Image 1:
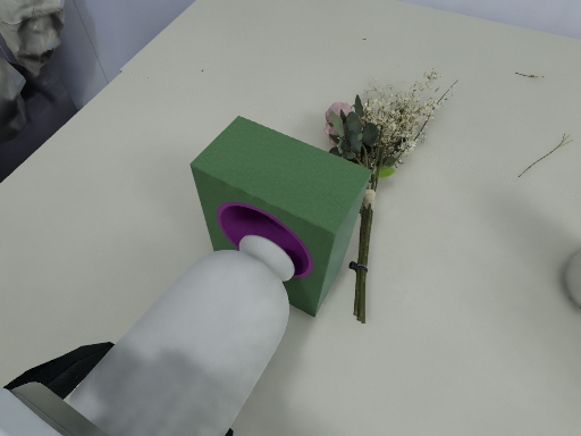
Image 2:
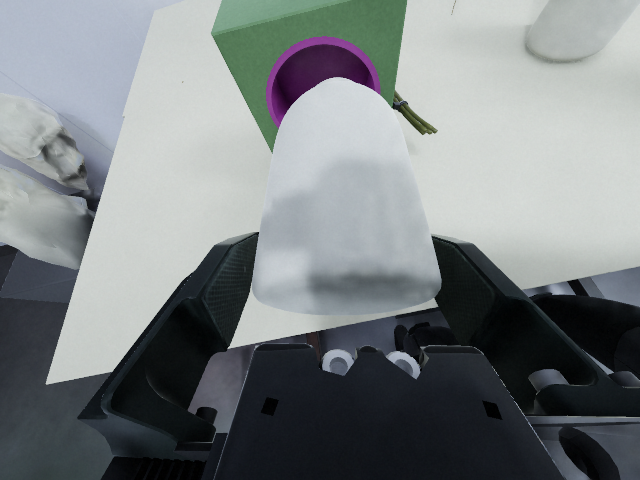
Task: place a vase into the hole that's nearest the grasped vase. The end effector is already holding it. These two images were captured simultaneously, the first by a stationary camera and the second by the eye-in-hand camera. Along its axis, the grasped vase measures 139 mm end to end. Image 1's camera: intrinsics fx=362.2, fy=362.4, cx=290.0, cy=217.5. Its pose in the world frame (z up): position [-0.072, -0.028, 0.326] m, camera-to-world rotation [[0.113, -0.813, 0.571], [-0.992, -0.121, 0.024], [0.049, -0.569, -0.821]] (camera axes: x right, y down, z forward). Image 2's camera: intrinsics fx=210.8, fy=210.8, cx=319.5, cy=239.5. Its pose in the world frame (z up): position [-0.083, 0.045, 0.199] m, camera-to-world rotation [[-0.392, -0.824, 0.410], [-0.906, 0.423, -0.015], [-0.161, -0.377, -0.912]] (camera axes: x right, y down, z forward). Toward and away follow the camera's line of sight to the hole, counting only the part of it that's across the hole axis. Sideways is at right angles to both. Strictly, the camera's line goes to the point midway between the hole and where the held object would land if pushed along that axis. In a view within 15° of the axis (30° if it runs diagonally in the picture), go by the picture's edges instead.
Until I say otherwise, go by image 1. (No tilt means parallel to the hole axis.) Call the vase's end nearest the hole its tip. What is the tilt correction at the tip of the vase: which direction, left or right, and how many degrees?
Left, 2°

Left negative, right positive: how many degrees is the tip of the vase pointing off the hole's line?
2°

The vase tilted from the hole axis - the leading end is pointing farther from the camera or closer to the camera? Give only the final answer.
farther

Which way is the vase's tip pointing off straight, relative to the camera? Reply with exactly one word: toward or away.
away

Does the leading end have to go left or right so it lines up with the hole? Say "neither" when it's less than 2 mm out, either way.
left

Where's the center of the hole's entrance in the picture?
(263, 242)

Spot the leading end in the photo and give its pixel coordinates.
(267, 257)

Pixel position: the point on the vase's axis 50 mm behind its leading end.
(227, 311)

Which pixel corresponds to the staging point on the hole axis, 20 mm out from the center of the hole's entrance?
(248, 263)

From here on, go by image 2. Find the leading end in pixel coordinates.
(335, 112)

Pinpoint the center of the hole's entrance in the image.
(323, 106)

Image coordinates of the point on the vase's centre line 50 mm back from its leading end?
(337, 159)

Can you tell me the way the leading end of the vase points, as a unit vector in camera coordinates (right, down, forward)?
[0.01, -0.88, 0.47]

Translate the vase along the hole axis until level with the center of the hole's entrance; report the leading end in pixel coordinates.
(335, 104)

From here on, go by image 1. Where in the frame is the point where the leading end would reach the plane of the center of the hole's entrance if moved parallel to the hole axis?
(273, 248)
